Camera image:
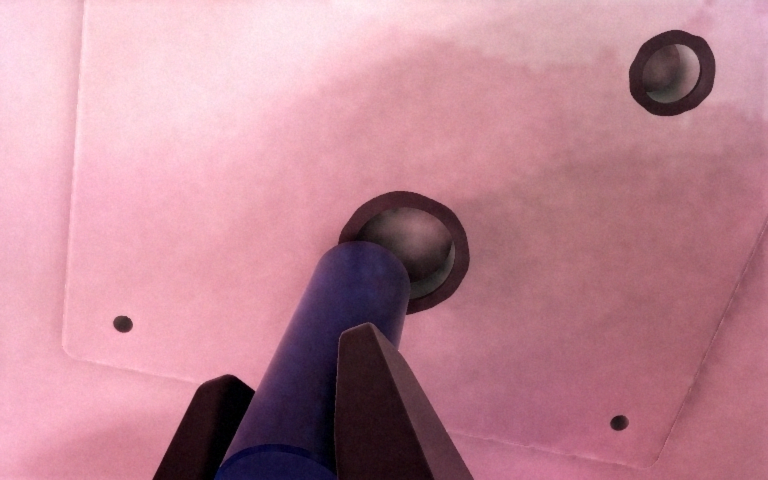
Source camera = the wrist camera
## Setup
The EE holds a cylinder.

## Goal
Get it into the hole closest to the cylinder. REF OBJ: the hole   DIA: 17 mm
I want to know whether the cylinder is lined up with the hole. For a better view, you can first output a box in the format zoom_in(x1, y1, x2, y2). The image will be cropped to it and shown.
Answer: zoom_in(120, 10, 590, 480)
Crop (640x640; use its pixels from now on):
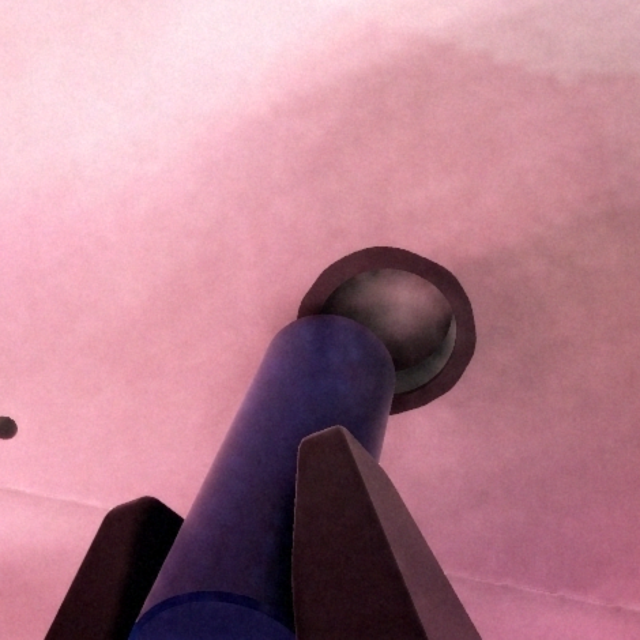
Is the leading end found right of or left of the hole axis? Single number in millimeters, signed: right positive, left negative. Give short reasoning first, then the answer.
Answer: Leading end at x=329, y=373, hole at x=386, y=335
Gap along the axis ≈ 3.1 mm
Pushed straight in, it lands at x=330, y=362
Its miss has a component of 55.1 px left
Scale that way ≈ 8.19 px/mm
Offset = 55.1 / 8.19 = 6.7 mm
Answer: -6.7
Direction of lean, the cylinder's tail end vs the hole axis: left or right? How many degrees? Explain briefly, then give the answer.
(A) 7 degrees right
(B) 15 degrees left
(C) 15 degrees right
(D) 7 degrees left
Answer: Leading end at x=329, y=373
30 mm back along its center line: x=277, y=523
If it were straight, that would be at x=317, y=516
The difference has a component of 40.9 px left
At about 10.8 px/mm, that's 40.9 / 10.8 = 3.8 mm
Its tail end leans asin(3.8 / 30) = 7° that way, so its leading end points right
Answer: D
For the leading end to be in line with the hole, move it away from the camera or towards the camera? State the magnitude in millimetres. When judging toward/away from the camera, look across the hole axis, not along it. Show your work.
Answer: Leading end at x=329, y=373, hole at x=386, y=335
Gap along the axis ≈ 3.1 mm
Pushed straight in, it lands at x=330, y=362
Its miss has a component of 28.5 px away from the camera
Scale that way ≈ 7.45 px/mm
Offset = 28.5 / 7.45 = 3.8 mm
Answer: 3.8 mm towards
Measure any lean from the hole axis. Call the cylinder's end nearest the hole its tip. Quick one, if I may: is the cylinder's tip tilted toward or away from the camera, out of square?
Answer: Toward
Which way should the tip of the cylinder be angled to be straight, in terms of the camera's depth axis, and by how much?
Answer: Away from the camera, 2°
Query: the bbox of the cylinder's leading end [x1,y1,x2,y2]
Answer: [264, 312, 395, 430]
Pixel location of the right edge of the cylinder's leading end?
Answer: x=396, y=379
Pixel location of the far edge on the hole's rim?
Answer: x=384, y=398
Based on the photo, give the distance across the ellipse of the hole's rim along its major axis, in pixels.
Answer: 141
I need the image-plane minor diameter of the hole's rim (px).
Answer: 128
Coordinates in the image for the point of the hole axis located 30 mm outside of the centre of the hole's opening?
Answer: x=391, y=464
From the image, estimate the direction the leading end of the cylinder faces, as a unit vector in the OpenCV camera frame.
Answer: [0.14, -0.41, 0.90]
